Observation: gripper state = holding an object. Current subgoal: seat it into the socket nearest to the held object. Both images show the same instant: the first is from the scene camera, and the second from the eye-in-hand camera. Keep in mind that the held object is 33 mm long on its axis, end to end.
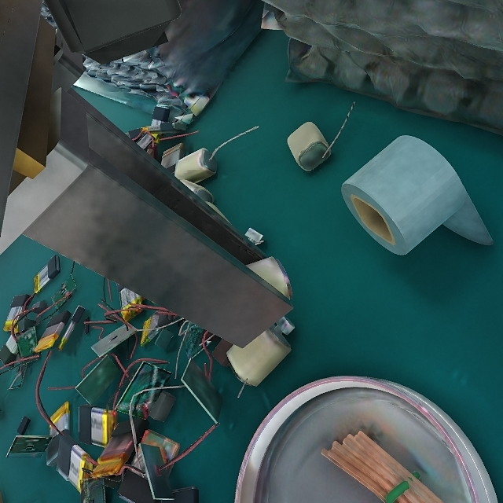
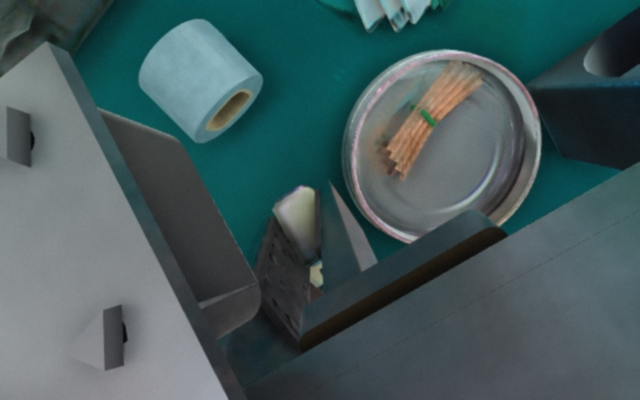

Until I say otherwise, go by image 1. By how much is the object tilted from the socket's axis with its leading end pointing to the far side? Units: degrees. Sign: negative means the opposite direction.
4.5

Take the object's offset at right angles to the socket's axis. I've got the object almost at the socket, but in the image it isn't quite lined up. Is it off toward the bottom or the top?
top

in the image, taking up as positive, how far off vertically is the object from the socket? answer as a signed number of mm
+4.0 mm

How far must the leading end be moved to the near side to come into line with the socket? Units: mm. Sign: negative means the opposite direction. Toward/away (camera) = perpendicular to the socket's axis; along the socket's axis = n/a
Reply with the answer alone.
4.6

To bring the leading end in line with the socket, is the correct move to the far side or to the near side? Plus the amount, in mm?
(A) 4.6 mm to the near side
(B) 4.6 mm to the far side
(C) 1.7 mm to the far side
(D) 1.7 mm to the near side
A

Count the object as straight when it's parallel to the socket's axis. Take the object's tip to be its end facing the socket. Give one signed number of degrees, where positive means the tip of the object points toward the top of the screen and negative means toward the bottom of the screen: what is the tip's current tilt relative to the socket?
-19.7
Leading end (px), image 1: [285, 278]
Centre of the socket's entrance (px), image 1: [372, 219]
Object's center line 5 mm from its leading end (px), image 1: [272, 283]
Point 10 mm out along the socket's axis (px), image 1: [351, 238]
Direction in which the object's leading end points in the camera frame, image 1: [0.94, -0.34, 0.09]
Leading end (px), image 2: [291, 195]
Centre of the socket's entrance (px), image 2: [230, 110]
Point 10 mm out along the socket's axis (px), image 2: [250, 130]
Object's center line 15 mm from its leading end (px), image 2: [312, 231]
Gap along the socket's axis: 36.1 mm
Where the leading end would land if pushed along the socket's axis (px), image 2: [219, 123]
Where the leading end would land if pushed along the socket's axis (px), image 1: [362, 213]

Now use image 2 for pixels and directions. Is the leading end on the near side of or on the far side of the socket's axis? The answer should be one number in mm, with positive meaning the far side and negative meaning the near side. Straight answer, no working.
1.8

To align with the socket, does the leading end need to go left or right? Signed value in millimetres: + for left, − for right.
-5.8

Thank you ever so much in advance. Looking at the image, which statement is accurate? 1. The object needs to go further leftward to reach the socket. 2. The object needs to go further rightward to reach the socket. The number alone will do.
2
